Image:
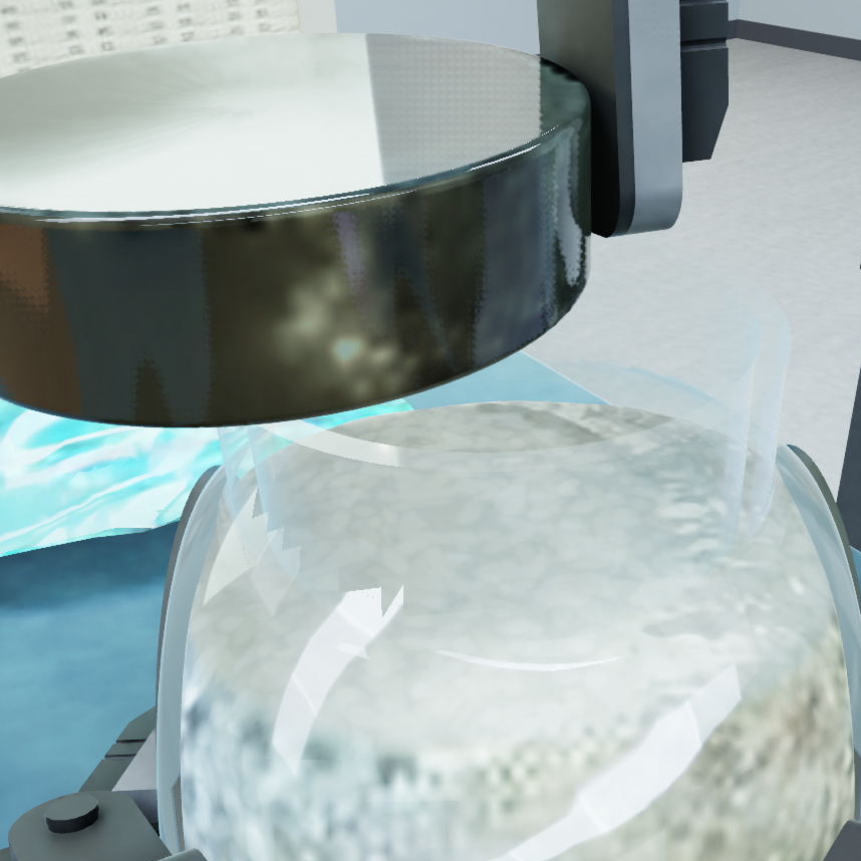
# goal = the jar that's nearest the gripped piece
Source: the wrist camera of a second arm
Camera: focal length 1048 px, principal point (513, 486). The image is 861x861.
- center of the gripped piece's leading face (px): (277, 271)
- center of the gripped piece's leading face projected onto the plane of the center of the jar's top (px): (283, 314)
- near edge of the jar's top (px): (542, 471)
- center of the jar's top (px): (497, 318)
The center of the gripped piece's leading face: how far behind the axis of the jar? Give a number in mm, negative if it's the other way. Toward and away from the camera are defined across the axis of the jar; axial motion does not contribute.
+5
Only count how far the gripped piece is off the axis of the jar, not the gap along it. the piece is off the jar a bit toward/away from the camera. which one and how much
away, 5 mm
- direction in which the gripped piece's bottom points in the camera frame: [0.03, 0.83, 0.56]
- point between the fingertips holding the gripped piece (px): (275, 256)
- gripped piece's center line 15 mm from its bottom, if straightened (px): (255, 123)
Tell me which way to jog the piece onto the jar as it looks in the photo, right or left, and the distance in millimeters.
Right, 22 millimeters
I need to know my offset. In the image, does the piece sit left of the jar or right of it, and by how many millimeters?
Left of it, 22 mm
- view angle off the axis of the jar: 66°
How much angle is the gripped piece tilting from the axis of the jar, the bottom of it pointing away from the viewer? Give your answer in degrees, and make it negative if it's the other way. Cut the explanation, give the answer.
+1
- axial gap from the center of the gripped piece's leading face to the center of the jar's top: 5 mm
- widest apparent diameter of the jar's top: 583 px
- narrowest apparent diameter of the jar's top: 247 px
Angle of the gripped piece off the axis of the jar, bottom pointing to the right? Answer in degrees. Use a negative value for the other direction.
+1
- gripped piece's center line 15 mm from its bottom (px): (253, 124)
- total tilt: 1°
